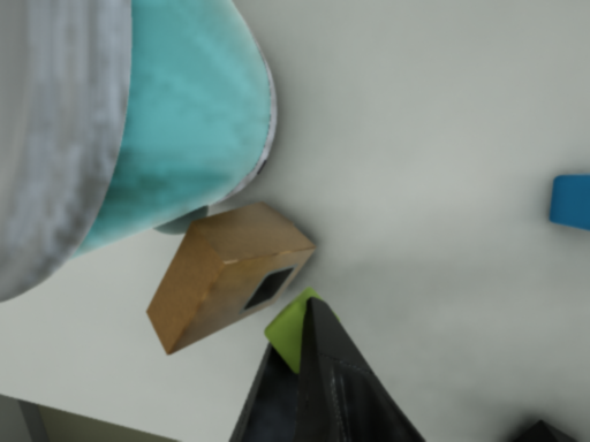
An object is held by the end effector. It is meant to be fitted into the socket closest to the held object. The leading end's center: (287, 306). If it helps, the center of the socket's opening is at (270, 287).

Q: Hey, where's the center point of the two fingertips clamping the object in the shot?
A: (299, 317)

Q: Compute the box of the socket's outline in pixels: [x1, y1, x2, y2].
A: [242, 266, 295, 311]

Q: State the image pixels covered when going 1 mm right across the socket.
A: 1.8

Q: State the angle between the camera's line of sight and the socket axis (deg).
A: 72.9

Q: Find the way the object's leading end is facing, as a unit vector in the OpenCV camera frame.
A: [-0.67, -0.71, 0.20]

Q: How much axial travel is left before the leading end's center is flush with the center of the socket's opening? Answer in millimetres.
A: 15 mm

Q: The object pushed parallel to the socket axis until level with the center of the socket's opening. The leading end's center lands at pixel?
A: (269, 285)

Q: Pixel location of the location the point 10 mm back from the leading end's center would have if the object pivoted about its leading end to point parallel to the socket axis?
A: (299, 321)

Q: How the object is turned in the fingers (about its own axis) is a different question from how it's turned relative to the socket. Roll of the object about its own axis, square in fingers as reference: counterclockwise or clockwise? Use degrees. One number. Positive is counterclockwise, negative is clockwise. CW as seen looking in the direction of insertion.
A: -13.6

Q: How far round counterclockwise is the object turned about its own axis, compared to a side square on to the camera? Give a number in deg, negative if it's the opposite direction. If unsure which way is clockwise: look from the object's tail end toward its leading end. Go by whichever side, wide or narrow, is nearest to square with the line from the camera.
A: 31.0

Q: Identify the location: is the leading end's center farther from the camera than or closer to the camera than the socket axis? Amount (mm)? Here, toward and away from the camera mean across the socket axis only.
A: Hard to tell from this view: somewhere between 6 mm closer and 4 mm farther. A closer look or another angle would help.

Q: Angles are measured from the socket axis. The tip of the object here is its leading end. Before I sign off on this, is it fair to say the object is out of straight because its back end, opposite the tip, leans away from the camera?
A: Yes
